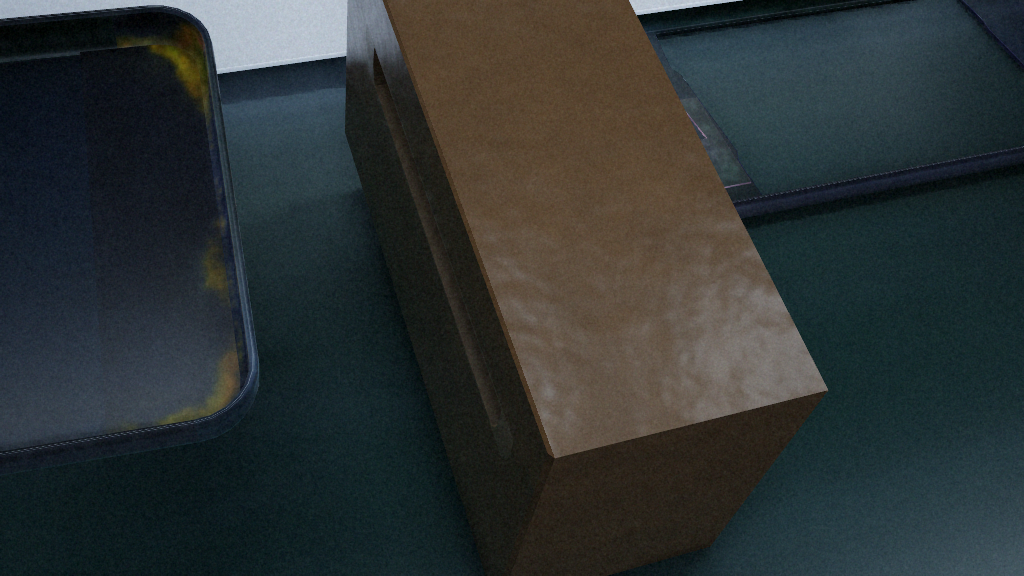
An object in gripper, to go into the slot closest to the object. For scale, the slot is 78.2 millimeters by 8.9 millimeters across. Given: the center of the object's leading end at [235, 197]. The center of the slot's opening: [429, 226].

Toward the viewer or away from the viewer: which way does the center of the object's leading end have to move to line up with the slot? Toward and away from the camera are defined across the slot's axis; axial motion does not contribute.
Away
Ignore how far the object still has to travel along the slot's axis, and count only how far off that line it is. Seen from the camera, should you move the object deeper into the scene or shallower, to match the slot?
Deeper
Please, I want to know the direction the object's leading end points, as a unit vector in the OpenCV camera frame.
[0.97, -0.15, 0.21]
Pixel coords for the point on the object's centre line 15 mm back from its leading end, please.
[134, 210]
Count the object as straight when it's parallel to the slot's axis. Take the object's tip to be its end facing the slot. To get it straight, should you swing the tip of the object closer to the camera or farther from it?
farther
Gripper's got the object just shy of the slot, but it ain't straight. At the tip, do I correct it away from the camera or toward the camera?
Away
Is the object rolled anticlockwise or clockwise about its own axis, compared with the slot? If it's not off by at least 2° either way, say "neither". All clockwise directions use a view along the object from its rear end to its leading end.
neither
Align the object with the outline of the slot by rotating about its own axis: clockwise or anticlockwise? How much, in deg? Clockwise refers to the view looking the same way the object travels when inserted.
1° anticlockwise
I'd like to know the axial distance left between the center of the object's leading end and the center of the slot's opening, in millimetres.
32.4
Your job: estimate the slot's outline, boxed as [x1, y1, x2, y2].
[372, 45, 501, 435]
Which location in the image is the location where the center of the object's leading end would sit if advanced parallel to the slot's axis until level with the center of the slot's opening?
[439, 163]
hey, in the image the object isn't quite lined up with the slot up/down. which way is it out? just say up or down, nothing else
up
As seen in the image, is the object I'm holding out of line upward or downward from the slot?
upward
